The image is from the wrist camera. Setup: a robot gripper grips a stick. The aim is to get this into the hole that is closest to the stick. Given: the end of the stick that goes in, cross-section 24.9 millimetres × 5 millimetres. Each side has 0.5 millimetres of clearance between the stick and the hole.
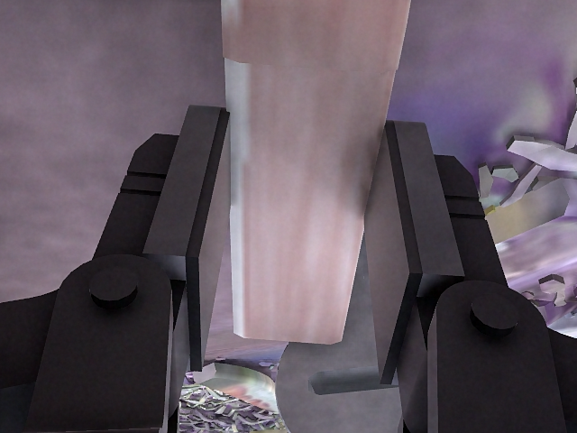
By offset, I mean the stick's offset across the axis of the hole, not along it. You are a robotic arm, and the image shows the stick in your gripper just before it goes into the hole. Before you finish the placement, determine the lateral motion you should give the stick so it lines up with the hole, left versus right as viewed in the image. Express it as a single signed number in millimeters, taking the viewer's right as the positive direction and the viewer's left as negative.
+11.7 mm
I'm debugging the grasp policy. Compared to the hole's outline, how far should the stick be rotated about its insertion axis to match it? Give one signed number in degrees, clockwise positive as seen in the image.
-4.2°
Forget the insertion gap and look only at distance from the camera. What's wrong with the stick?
Too far from the camera.
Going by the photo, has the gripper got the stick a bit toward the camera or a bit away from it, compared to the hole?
A bit away from the camera, 9.9 mm.
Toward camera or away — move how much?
9.9 mm toward the camera.
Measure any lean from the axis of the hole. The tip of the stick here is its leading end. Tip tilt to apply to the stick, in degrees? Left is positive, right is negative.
-15.6°
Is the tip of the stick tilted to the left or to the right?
The tip is tilted to the left.
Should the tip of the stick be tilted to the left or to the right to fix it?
The tip should be tilted to the right.
